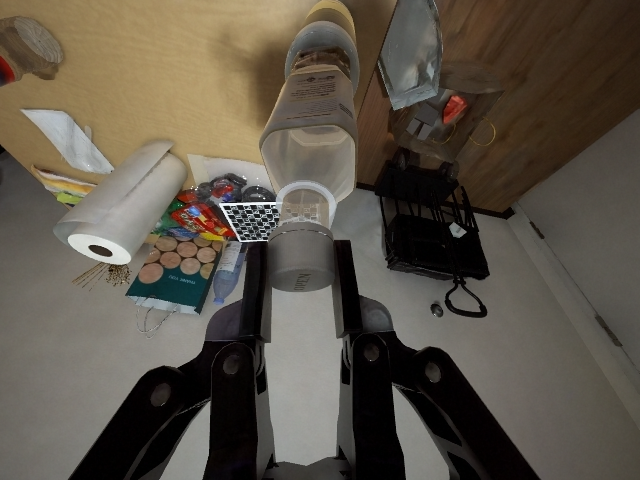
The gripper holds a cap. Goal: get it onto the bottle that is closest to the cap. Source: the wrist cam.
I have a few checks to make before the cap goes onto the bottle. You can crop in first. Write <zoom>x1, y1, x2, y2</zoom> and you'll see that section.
<zoom>230, 200, 360, 330</zoom>
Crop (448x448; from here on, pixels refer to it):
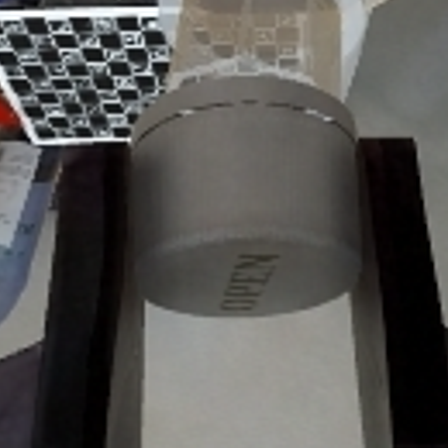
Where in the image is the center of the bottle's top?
(248, 118)
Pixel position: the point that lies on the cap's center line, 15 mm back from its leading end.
(247, 239)
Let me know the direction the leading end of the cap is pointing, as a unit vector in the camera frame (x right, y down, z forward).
[-0.06, -0.86, 0.51]
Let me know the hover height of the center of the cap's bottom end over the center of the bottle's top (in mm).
3.7
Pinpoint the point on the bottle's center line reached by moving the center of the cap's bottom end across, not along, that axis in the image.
(246, 138)
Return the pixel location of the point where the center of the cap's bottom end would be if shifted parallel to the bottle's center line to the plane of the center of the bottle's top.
(248, 119)
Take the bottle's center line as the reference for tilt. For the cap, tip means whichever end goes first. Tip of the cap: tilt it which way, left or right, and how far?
7° to the right
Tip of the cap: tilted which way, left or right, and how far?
7° to the left
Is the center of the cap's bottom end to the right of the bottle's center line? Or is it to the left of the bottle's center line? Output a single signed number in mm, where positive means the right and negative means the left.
-0.1
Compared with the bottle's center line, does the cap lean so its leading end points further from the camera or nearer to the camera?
nearer
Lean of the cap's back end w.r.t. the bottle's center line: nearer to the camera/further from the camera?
further
